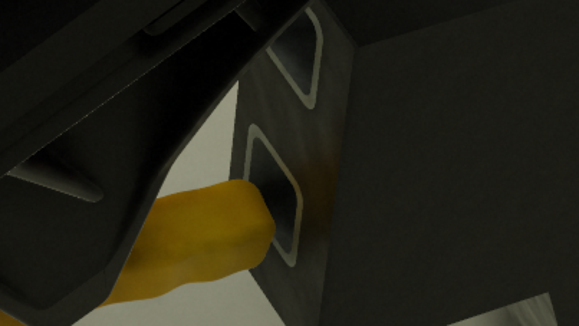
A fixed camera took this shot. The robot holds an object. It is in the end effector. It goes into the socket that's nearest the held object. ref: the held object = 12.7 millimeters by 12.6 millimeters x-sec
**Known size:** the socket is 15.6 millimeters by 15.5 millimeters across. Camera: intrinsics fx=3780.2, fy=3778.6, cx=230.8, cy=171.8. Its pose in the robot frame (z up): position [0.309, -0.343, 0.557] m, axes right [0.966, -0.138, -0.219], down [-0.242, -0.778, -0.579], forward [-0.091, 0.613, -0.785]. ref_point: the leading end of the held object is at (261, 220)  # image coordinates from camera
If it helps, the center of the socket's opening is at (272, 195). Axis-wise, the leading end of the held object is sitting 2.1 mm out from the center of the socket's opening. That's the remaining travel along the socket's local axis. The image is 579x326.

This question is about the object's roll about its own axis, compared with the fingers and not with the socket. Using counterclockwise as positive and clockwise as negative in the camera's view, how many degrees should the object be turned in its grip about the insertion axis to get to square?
+6°

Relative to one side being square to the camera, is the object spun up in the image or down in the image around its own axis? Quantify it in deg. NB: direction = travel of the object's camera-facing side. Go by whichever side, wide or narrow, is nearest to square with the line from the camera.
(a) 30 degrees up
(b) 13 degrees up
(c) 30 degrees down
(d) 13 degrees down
a

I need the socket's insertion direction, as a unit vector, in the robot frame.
[0.89, 0.31, -0.32]

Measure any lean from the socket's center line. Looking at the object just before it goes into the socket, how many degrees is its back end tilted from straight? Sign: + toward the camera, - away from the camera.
+3°

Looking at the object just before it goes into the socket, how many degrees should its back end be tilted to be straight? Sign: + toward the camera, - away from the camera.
-3°

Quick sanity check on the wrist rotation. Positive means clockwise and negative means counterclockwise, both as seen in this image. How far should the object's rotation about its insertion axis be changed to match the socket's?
-11°

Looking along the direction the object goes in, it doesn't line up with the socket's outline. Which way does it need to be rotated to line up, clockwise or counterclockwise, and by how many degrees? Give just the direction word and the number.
counterclockwise 11

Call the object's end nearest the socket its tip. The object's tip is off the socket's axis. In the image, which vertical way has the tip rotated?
Down

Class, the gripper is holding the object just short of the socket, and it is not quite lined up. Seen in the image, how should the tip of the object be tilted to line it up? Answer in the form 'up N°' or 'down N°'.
up 3°

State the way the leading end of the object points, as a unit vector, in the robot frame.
[0.87, 0.30, -0.39]

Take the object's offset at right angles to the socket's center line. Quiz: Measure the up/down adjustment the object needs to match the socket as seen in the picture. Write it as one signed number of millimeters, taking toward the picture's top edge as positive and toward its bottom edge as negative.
+3 mm

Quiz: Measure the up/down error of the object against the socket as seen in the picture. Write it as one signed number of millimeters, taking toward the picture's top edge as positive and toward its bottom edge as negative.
-3 mm

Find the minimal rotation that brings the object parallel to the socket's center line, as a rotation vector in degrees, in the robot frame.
[2, -4, 0]

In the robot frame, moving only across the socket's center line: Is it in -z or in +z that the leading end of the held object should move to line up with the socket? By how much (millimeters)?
+z, 4 mm

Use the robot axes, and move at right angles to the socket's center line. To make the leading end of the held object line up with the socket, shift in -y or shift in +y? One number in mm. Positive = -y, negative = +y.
-1

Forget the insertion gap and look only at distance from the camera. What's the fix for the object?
Move it toward the camera.
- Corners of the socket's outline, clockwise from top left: (254, 129), (298, 193), (290, 260), (246, 196)
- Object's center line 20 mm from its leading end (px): (150, 247)
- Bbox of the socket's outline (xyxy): [246, 129, 298, 260]
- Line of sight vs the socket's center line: 68 degrees
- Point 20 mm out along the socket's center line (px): (160, 229)
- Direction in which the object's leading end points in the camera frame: [0.89, -0.21, 0.41]
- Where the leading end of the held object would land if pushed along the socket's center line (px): (272, 217)
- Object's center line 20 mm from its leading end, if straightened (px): (150, 255)
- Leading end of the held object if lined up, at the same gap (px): (260, 198)
